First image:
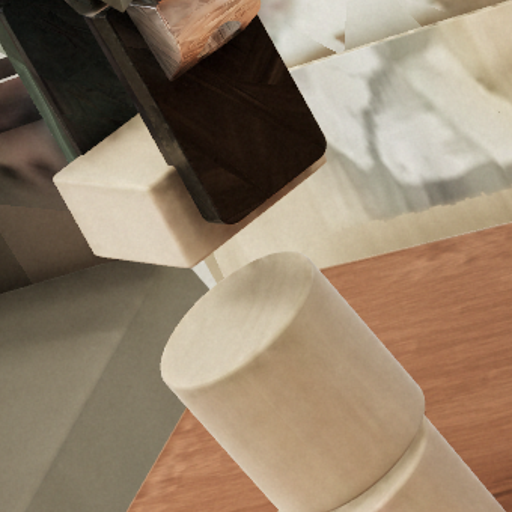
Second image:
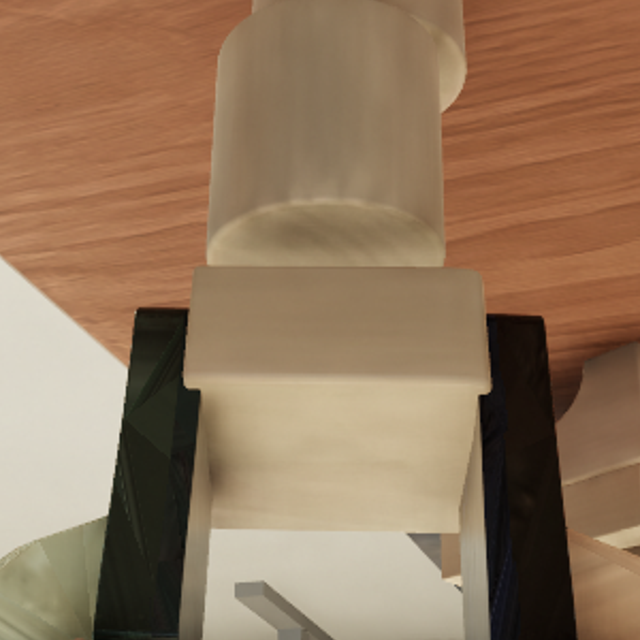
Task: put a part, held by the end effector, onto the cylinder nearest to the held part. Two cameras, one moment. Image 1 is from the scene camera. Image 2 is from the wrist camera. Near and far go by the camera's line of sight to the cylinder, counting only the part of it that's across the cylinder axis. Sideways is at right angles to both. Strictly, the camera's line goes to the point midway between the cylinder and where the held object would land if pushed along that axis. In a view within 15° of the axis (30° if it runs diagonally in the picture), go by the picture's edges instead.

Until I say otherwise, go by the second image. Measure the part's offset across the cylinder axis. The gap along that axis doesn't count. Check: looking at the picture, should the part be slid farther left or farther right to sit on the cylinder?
Farther left

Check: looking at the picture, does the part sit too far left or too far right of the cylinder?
Too far right

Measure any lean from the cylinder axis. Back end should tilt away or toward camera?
away

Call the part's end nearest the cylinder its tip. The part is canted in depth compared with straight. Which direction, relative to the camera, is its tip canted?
Away from the camera

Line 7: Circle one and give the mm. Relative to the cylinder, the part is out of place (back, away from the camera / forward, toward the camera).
Forward, toward the camera, 8 mm

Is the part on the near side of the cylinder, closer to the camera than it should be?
Yes

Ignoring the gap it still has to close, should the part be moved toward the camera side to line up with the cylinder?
No
